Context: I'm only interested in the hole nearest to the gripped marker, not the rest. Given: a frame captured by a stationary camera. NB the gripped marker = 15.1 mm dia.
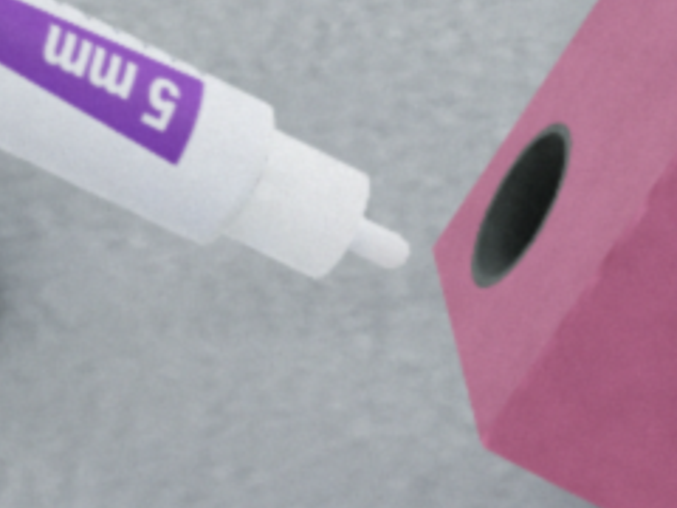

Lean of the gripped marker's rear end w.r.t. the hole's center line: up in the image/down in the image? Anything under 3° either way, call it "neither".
neither
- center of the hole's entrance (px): [521, 205]
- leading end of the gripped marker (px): [406, 258]
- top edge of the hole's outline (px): [558, 133]
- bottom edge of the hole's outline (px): [483, 277]
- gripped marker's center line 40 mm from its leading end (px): [52, 85]
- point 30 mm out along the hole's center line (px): [261, 69]
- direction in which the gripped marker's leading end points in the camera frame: [0.84, 0.42, 0.33]
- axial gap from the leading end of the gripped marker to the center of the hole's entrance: 8.0 mm
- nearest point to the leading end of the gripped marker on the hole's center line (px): [452, 169]
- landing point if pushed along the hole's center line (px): [475, 293]
